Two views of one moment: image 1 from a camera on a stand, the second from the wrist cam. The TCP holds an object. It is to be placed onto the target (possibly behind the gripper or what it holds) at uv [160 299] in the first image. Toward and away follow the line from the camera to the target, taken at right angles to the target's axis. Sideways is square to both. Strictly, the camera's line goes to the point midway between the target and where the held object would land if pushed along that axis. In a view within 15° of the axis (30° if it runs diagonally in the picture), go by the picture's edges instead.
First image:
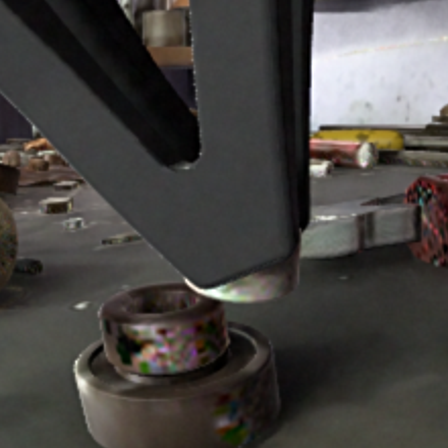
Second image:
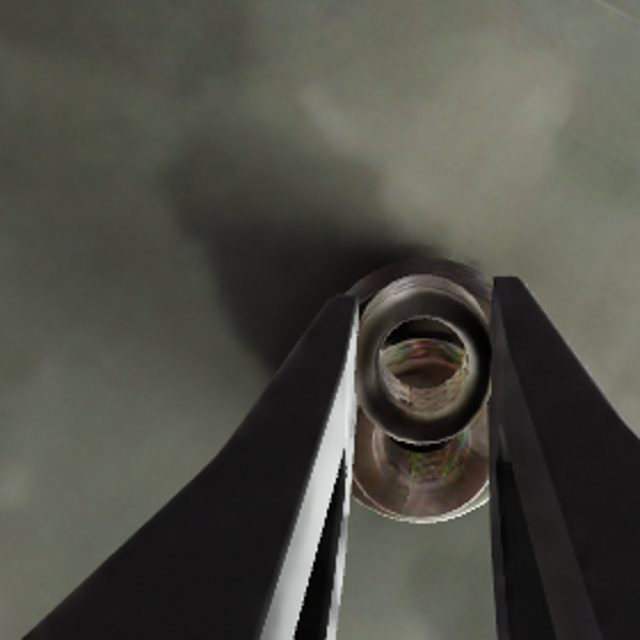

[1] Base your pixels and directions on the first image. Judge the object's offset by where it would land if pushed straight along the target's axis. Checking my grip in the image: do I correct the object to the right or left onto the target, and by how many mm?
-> Left, 11.9 mm

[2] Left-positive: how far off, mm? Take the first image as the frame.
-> -11.9 mm

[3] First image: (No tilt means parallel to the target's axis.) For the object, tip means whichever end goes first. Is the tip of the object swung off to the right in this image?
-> No.
